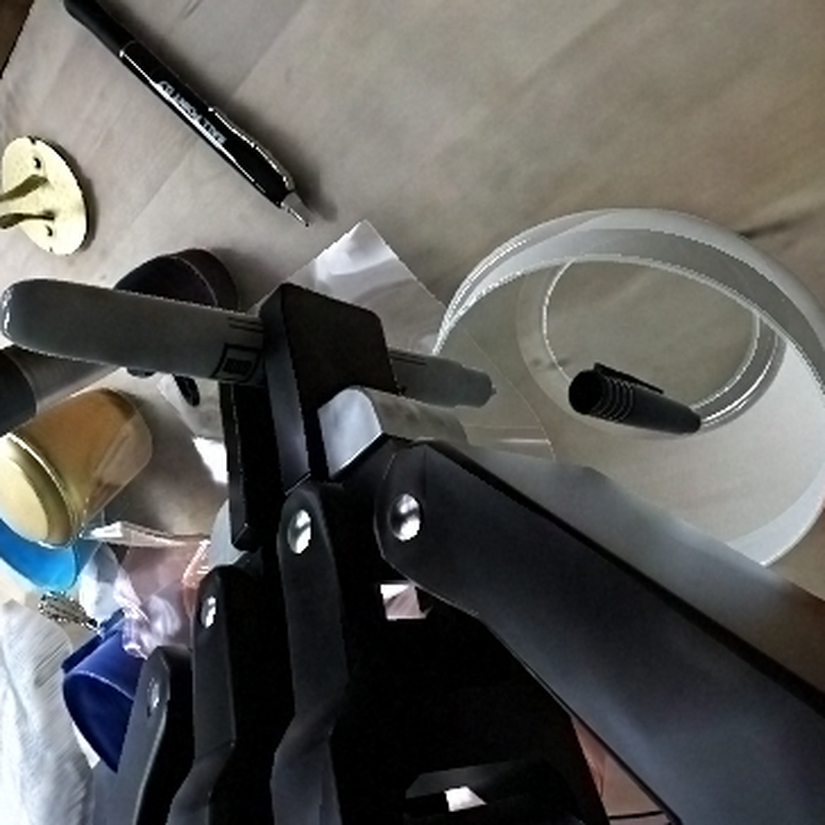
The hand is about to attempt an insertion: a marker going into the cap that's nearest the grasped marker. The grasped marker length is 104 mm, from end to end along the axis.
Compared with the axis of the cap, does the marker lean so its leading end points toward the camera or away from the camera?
Away

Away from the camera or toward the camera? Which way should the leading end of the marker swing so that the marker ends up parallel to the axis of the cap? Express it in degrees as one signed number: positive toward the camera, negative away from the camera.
+10

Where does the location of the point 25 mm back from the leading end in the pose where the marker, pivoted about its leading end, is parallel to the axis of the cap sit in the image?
(412, 370)

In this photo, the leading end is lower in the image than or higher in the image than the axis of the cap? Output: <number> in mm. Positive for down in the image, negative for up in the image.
+6

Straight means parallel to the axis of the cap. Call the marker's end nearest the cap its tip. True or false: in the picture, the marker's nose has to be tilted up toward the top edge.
False

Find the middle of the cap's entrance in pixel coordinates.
(585, 391)

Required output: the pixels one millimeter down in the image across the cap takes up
3.7

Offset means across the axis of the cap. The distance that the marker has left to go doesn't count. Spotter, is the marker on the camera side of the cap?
Yes

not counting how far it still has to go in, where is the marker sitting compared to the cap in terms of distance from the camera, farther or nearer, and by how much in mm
nearer, 3 mm

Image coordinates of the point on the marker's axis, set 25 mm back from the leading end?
(423, 379)

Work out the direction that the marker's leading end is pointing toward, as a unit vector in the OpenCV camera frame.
[0.74, 0.15, 0.65]

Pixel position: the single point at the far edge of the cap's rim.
(570, 387)

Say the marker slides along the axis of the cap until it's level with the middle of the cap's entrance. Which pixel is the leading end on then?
(587, 415)

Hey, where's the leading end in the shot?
(495, 391)
